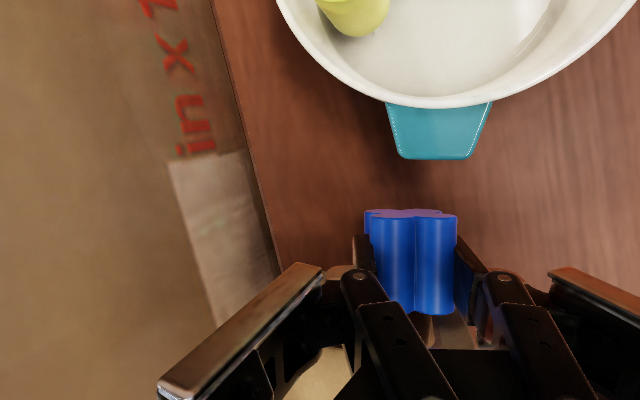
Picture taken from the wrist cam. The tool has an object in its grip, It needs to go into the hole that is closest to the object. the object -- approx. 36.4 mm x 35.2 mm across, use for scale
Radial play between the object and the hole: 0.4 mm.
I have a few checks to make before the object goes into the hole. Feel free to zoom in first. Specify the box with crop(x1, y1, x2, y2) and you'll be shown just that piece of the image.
crop(310, 180, 500, 370)
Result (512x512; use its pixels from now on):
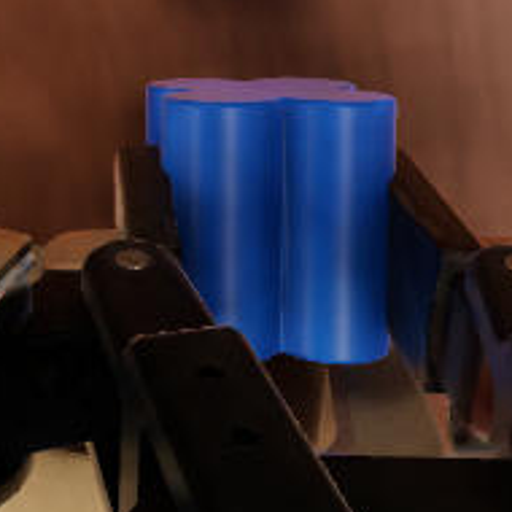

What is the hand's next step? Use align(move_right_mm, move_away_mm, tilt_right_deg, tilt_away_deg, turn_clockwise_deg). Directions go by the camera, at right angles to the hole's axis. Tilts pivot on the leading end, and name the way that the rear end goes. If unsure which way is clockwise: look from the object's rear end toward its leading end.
align(-6.1, -5.6, 5, -8, 14)

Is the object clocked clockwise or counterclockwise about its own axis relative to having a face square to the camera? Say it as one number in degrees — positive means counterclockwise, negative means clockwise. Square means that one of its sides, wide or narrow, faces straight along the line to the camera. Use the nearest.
16

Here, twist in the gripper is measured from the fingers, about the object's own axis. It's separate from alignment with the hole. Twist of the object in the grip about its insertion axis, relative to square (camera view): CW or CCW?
CCW

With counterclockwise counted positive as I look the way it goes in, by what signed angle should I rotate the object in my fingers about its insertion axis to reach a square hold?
-5°

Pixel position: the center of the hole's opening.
(215,380)

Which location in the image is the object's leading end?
(259,326)

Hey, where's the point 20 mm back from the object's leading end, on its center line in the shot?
(261,208)

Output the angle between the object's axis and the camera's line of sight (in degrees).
71

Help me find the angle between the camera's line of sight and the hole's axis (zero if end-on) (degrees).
60

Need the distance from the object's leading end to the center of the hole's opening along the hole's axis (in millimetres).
8

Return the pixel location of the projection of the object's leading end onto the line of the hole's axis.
(220,336)

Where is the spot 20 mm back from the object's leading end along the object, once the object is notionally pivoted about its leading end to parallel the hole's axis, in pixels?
(272,214)
